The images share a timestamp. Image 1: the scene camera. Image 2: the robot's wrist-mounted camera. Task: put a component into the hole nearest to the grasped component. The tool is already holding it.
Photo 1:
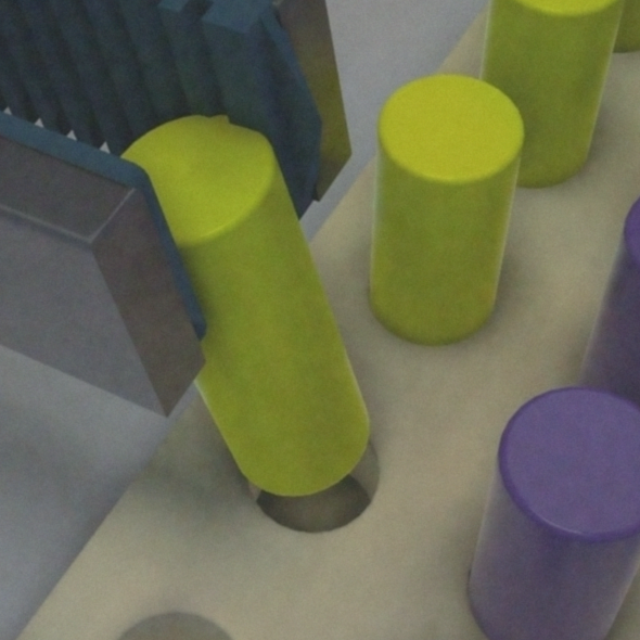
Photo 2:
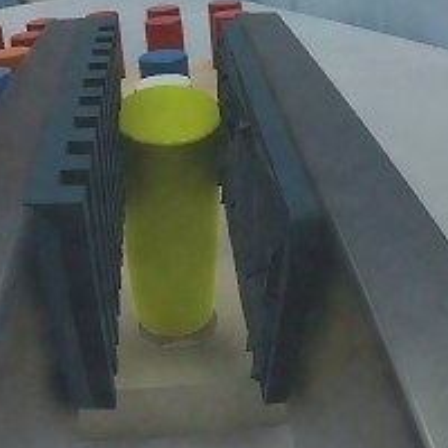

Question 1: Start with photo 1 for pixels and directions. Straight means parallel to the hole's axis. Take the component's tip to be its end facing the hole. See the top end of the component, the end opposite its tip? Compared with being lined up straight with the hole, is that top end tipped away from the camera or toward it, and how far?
Away from the camera, 3 degrees.

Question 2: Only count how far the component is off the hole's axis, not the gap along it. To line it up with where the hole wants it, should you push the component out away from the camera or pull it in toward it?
Pull in

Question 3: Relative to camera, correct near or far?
Near

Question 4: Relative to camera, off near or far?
Far

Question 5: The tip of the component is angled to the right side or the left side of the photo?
It is angled to the right side.

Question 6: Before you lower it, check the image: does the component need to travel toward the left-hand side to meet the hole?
No

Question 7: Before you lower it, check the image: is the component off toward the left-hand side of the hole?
Yes

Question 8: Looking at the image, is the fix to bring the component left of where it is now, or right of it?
The fix is to bring it right.
